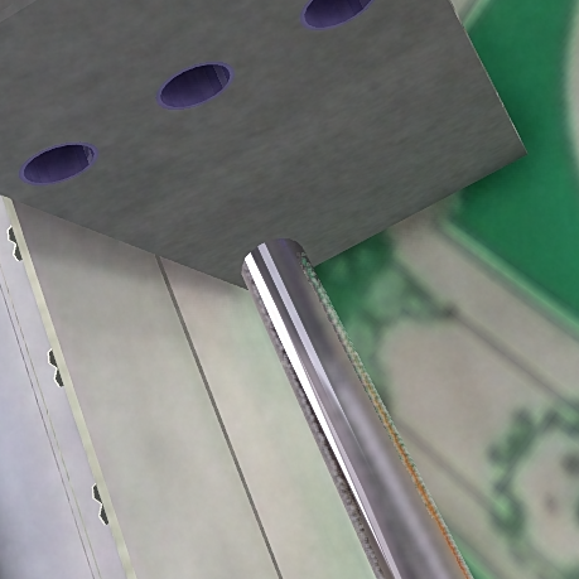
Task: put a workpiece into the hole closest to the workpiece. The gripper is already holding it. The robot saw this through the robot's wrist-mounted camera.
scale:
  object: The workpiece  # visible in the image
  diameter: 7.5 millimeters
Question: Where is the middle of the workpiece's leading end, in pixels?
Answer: (273, 263)
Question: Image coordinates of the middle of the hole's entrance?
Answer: (195, 86)
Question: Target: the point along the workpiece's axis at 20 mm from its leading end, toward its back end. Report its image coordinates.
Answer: (337, 398)
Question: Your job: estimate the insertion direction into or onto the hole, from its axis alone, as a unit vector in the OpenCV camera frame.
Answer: [-0.39, -0.85, 0.35]
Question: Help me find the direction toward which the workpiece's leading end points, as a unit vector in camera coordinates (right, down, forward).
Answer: [-0.35, -0.61, 0.71]
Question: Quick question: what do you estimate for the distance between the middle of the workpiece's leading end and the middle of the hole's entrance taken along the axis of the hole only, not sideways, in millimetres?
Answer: 24.6
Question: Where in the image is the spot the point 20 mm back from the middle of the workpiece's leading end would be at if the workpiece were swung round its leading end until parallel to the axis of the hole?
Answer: (343, 429)
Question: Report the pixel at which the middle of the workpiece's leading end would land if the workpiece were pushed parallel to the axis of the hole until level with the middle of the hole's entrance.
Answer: (197, 85)
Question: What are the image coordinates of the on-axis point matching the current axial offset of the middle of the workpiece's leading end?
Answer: (271, 264)
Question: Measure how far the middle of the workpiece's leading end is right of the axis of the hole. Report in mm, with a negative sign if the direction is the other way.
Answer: 0.2
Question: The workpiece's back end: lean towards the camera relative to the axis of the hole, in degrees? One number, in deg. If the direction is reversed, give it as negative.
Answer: 25
